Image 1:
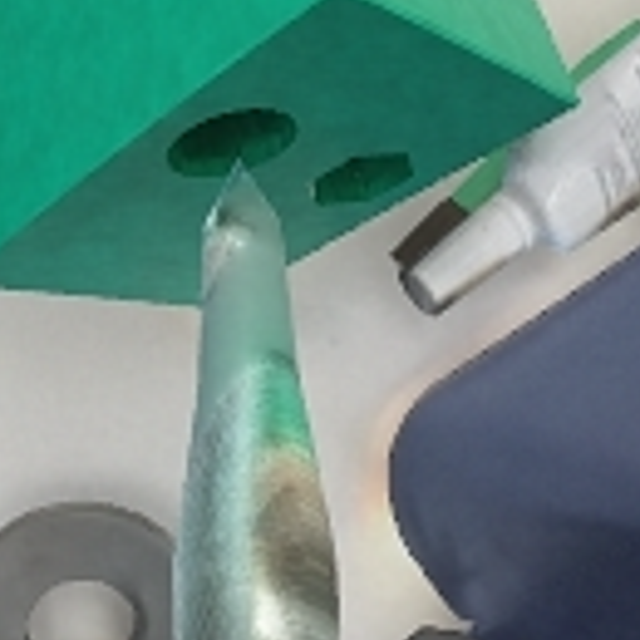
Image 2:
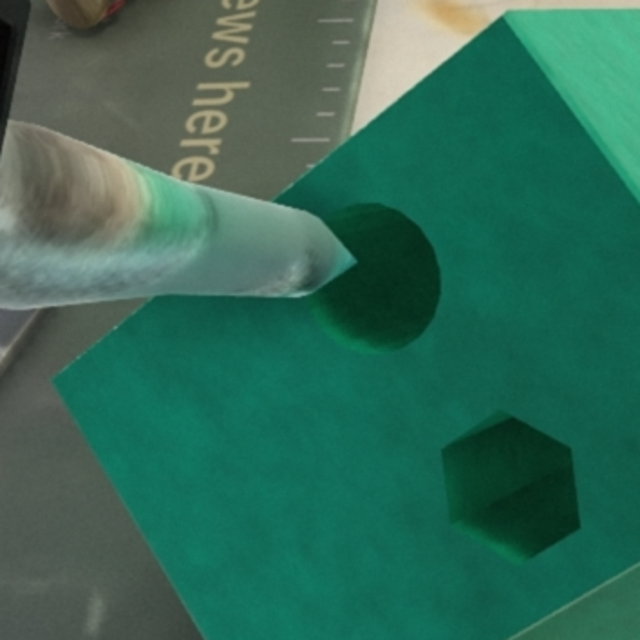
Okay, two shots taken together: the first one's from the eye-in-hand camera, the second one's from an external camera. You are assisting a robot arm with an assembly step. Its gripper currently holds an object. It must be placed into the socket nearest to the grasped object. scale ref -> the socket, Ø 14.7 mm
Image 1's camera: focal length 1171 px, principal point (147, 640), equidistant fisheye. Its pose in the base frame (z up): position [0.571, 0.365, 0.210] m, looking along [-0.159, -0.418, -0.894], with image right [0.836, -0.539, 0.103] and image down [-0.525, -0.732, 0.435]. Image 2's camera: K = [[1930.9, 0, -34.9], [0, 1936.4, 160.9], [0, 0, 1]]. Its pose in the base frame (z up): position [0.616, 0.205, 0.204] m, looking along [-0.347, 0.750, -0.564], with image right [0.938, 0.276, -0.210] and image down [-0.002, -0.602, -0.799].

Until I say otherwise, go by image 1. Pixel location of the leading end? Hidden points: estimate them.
(238, 159)
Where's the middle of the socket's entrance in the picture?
(232, 144)
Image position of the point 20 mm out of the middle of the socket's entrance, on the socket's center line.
(281, 308)
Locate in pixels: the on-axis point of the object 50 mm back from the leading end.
(257, 616)
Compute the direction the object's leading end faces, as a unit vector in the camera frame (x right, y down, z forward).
[-0.01, -0.98, 0.22]
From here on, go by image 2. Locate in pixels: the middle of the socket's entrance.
(369, 278)
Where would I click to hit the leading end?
(357, 262)
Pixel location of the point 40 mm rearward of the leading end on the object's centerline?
(59, 222)
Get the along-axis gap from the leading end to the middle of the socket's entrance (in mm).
2.9 mm
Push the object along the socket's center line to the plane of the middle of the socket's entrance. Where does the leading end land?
(371, 258)
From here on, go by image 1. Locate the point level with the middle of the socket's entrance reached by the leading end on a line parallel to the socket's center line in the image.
(231, 136)
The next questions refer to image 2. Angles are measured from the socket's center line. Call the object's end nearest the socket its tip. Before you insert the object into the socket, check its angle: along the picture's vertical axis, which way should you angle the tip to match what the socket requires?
Up
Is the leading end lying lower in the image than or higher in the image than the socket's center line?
Higher
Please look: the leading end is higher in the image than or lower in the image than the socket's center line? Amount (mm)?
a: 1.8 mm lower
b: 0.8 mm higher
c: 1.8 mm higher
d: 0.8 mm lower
c
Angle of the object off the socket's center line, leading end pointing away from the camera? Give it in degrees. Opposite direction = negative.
-8.2
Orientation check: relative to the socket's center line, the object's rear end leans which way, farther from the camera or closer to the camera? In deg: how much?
Farther, 8.2 degrees
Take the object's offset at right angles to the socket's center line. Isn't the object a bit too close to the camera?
Yes
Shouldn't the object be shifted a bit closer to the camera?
No
